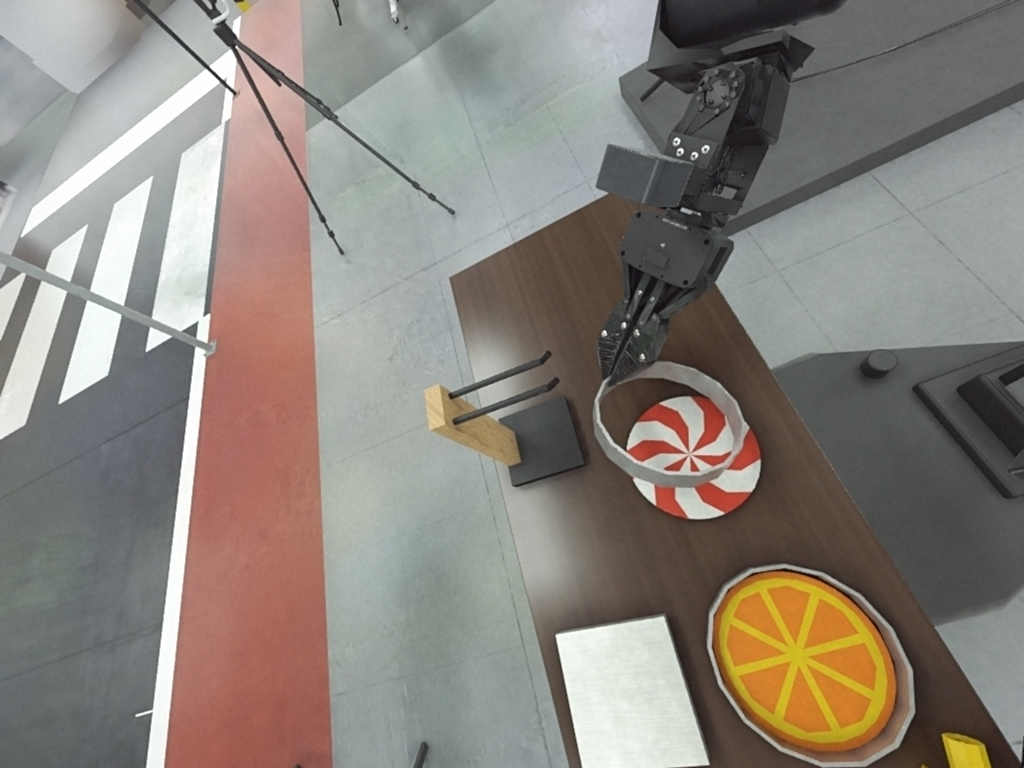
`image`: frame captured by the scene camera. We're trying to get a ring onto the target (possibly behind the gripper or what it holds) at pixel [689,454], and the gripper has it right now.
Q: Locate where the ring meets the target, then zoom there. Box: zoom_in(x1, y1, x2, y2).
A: zoom_in(560, 330, 830, 600)
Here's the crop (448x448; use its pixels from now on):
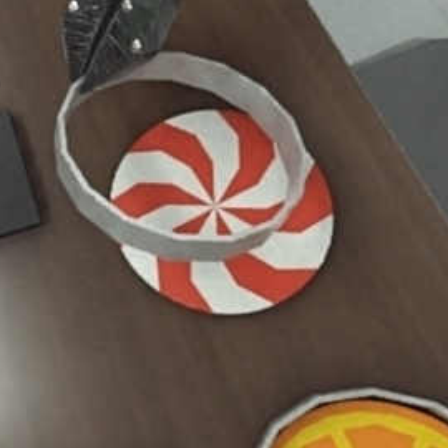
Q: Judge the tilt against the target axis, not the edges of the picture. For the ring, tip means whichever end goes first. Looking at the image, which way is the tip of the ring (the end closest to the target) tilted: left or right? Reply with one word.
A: left
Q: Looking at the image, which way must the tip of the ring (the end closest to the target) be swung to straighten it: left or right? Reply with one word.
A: right
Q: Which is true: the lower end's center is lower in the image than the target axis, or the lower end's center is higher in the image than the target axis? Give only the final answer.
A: Higher
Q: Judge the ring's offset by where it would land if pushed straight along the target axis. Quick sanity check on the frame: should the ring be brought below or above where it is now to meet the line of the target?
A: Below
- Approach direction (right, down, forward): [0.38, 0.34, 0.86]
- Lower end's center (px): (169,159)
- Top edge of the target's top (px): (199,110)
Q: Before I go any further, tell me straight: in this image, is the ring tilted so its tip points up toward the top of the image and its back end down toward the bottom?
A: No
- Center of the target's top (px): (215,206)
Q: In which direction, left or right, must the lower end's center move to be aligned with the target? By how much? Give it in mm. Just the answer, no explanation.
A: 22.4 mm right
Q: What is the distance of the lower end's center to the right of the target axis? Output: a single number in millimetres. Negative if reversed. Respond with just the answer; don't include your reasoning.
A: -22.4
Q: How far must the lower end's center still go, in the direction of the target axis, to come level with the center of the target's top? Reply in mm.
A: Hard to tell when looking along the axis: about 34 to 84 mm. A side view would settle it.
